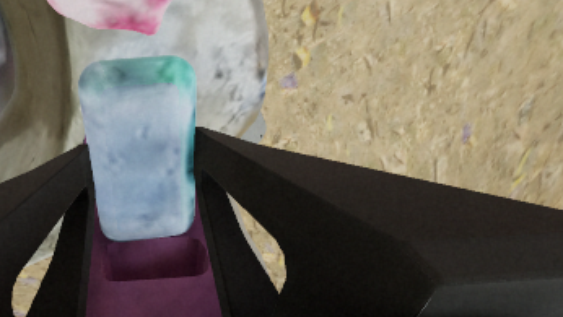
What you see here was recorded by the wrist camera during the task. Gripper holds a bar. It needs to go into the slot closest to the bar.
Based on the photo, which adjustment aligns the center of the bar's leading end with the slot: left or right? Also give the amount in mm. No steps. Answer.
1.8 mm right

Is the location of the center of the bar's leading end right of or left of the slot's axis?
Left

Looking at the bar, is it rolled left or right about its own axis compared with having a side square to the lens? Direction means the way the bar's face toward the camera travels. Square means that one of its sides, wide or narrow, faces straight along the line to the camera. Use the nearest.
Right

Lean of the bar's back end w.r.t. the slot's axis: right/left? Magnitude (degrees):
1.4° left

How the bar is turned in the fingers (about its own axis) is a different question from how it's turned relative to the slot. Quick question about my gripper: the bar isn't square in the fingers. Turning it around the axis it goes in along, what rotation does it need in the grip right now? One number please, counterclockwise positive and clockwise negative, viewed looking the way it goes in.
-5.3°

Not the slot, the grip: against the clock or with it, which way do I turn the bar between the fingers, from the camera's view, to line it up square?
with

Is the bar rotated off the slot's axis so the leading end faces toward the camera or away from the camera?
Toward

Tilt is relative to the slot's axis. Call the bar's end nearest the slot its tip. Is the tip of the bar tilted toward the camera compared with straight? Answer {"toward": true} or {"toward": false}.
{"toward": true}

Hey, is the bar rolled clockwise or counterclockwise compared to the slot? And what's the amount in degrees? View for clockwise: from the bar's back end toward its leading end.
4.7° counterclockwise

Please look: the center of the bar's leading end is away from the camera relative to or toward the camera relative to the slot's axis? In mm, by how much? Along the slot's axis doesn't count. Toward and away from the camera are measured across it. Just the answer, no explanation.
9.6 mm away

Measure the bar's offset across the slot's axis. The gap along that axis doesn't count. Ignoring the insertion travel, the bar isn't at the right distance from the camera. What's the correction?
Bring it closer to the camera.
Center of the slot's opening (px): (154, 257)
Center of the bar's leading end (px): (148, 232)
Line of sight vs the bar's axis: 51.3°
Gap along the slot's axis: 2.2 mm
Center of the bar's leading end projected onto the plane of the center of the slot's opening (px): (148, 236)
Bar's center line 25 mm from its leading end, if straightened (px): (146, 183)
